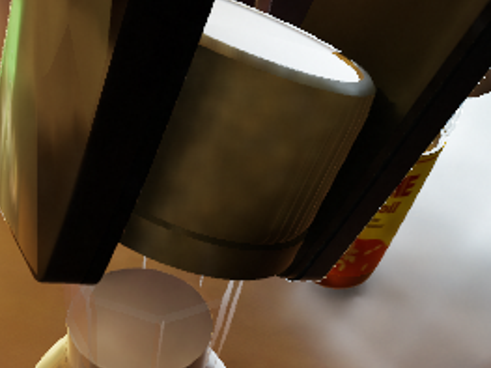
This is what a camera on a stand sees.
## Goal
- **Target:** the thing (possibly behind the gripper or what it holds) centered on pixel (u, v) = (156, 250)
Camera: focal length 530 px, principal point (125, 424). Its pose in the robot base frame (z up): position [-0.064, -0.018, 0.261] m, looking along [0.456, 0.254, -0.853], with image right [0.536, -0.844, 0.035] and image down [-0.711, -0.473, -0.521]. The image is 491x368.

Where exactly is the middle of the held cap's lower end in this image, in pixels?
(179, 204)
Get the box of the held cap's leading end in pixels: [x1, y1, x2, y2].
[56, 144, 293, 280]
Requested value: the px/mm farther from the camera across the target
4.6
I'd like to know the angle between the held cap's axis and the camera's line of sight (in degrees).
68.0°
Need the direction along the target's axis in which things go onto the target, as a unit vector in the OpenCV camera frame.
[-0.04, 0.52, 0.85]
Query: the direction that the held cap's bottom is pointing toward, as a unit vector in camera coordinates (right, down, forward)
[-0.28, 0.65, 0.70]
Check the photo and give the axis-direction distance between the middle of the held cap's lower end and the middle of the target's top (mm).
8.3 mm
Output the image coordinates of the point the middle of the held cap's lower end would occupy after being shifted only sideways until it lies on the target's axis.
(161, 200)
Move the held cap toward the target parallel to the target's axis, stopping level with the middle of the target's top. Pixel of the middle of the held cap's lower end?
(172, 254)
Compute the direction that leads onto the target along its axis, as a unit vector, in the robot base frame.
[0.00, 0.00, -1.00]
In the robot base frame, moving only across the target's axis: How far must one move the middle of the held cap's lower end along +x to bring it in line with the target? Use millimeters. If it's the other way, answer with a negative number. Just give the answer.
-0.6
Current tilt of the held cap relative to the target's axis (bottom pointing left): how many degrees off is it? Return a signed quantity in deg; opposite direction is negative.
12.7
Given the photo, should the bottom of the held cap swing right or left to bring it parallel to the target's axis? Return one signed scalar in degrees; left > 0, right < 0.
-12.7
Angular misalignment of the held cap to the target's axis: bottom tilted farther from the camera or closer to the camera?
Closer
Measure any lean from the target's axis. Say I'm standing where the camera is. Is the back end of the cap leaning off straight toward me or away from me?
Away
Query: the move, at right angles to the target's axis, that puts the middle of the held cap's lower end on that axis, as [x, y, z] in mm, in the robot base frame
[-0.6, 2.3, 0.0]
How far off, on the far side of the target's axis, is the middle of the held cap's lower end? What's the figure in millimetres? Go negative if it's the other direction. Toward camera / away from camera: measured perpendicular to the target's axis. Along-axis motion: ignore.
-0.4
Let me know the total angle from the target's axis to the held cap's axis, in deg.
18.1°
